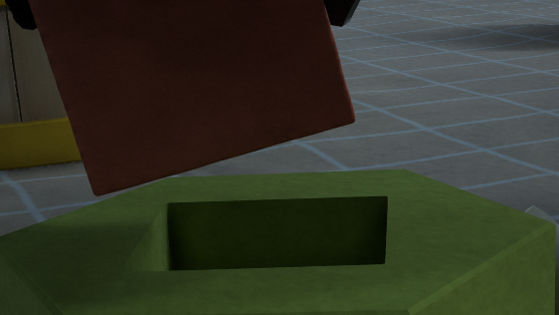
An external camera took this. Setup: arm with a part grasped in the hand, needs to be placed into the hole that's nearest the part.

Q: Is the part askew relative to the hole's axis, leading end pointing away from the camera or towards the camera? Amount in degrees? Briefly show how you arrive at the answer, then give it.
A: Leading end at [231, 139]
10 mm back along its center line: [210, 69]
If it were straight, that would be at [226, 67]
The difference has a component of 0.5 px away from the camera
At about 1.1 px/mm, that's 0.5 / 1.1 = 0.5 mm
Its top leans asin(0.5 / 10) = 3° that way, so its leading end points towards the camera
=> 3° towards
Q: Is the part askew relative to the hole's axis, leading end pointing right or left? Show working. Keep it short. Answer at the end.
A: Leading end at [231, 139]
10 mm back along its center line: [210, 69]
If it were straight, that would be at [226, 67]
The difference has a component of 16.1 px left
At about 7.31 px/mm, that's 16.1 / 7.31 = 2.2 mm
Its top leans asin(2.2 / 10) = 13° that way, so its leading end points right
=> right
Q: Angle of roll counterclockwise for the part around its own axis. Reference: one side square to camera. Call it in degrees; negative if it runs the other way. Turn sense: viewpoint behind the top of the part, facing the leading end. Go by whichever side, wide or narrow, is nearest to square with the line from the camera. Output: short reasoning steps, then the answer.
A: Across its leading end, its midline runs from [113, 173] to [351, 104]
Square to the camera, that would run from [111, 175] to [350, 103]
So it's rolled about 5° clockwise
=> -5
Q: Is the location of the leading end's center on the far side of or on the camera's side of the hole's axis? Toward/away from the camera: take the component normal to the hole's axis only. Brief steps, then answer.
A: Leading end at [231, 139], hole at [264, 230]
Gap along the axis ≈ 14.5 mm
Pushed straight in, it lands at [238, 239]
Its miss has a component of 7.5 px towards the camera
Scale that way ≈ 1.92 px/mm
Offset = 7.5 / 1.92 = 3.9 mm
=> camera's side
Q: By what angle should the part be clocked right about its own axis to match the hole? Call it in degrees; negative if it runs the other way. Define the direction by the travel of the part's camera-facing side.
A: -5
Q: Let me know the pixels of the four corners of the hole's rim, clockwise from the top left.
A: [166, 202], [387, 195], [385, 264], [119, 272]
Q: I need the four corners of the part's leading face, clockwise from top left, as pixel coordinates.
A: [128, 151], [346, 88], [358, 124], [94, 200]
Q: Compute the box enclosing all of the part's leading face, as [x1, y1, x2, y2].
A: [94, 88, 358, 200]
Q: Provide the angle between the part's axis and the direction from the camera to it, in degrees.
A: 82
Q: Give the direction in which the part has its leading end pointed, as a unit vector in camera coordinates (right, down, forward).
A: [0.28, 0.92, 0.27]
